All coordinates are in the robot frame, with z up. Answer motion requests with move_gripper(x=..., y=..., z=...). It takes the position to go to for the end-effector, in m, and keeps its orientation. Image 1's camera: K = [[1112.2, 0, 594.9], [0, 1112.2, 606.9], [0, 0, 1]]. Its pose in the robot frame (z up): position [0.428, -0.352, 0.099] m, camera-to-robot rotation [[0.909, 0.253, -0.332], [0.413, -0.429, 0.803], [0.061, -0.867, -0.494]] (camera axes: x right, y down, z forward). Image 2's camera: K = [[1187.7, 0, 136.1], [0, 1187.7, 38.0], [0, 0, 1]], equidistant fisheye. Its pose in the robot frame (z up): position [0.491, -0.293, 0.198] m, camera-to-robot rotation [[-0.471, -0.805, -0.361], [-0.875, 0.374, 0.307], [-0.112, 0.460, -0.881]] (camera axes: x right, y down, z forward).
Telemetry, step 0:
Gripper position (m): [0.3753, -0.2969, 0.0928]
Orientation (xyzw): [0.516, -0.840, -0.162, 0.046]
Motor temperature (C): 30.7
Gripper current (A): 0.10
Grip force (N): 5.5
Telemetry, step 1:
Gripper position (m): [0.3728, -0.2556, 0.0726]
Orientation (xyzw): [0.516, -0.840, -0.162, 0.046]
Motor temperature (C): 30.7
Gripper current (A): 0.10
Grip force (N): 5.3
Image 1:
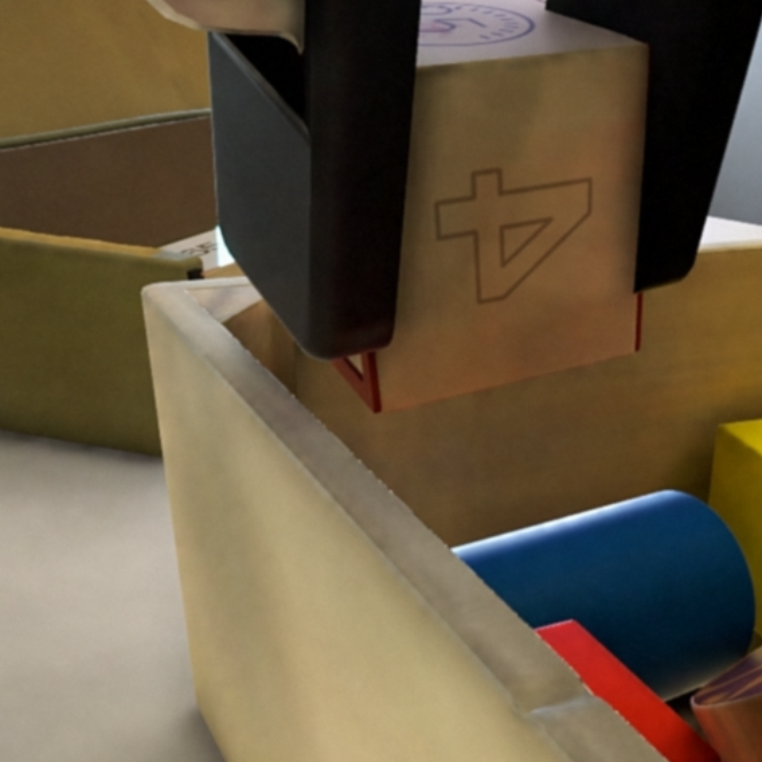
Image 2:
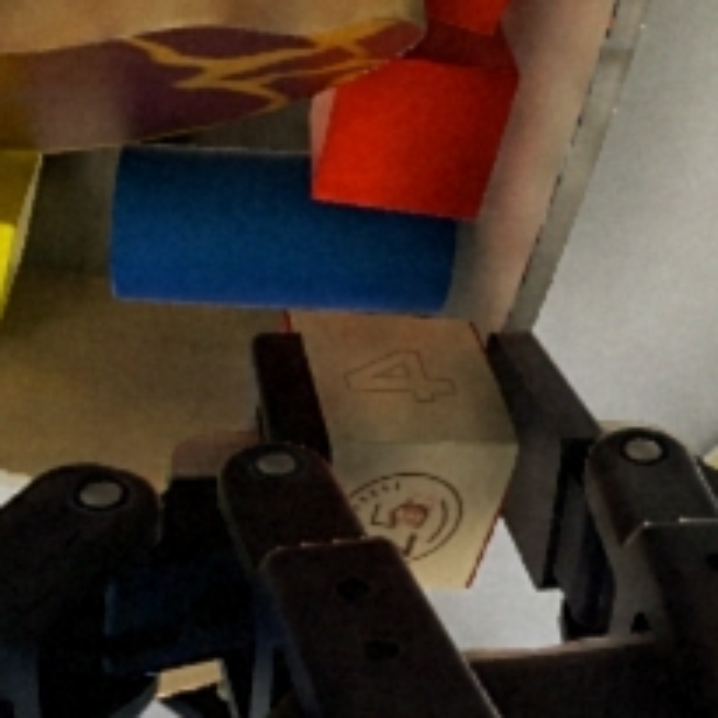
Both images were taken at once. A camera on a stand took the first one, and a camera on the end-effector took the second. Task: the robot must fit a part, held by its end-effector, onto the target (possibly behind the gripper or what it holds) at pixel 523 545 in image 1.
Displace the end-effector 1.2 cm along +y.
move_gripper(x=0.3728, y=-0.2436, z=0.0726)
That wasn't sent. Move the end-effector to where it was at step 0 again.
move_gripper(x=0.3753, y=-0.2969, z=0.0928)
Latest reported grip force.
5.3 N
